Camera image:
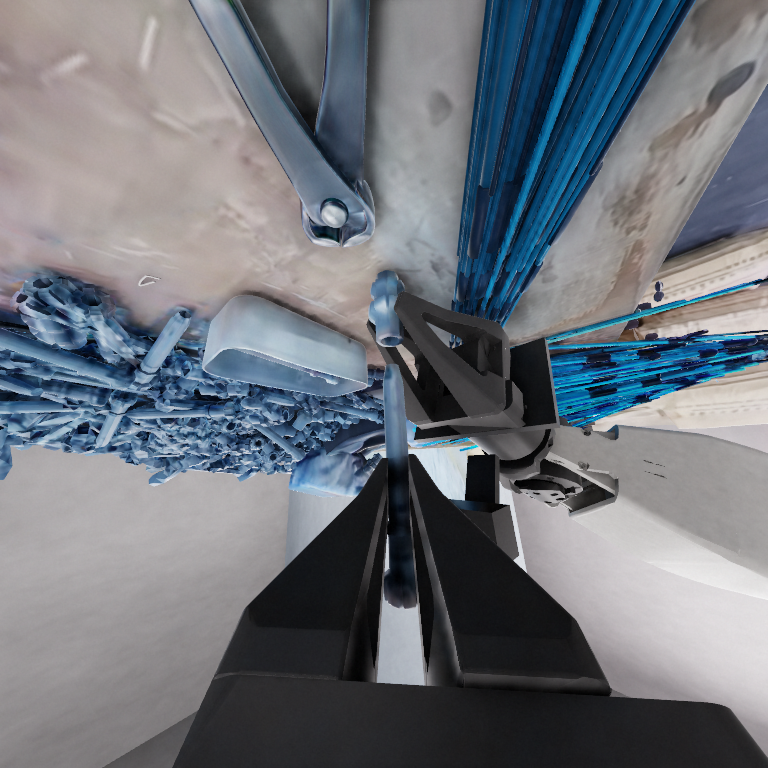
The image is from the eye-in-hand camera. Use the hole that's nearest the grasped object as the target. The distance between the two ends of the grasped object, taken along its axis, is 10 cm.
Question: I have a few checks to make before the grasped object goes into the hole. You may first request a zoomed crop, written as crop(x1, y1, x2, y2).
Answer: crop(310, 300, 460, 450)
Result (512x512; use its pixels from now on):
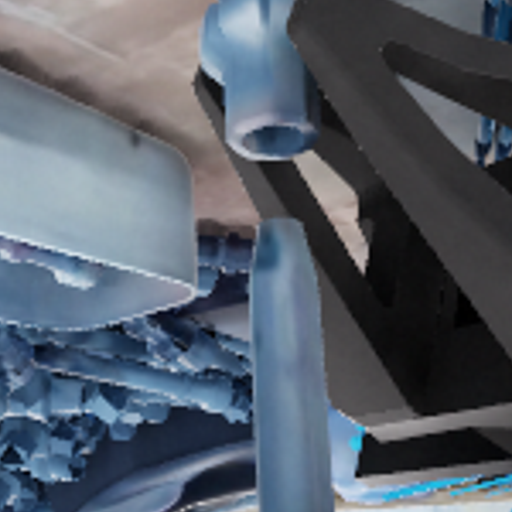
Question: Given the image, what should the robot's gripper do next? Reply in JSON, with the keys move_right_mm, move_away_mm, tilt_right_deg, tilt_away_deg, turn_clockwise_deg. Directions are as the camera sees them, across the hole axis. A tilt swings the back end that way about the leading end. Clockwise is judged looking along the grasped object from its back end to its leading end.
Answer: {"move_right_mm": 0.0, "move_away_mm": 2.4, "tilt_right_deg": 0, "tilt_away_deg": -1, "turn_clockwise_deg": 0}
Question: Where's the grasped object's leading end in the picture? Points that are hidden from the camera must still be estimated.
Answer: [279, 225]
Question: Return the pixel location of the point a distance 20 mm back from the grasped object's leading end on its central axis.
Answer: [287, 353]
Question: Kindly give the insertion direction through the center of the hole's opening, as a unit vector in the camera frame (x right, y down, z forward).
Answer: [-0.05, -0.95, 0.30]
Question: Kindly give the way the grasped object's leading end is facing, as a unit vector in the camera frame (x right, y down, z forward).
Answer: [-0.05, -0.96, 0.29]
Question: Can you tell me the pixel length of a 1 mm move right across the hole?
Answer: 6.2
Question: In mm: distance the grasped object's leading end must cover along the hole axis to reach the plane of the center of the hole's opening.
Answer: 15.7 mm
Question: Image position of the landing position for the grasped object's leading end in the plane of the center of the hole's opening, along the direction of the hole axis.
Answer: [273, 133]
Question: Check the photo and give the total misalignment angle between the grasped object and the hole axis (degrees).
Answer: 1
